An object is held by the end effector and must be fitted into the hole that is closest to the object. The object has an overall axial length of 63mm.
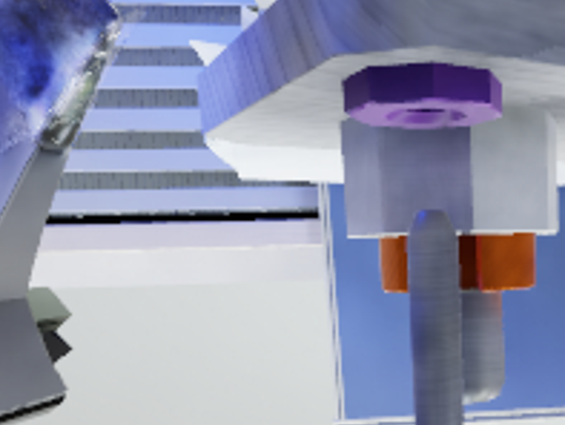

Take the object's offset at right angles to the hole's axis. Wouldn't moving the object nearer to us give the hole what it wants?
Yes
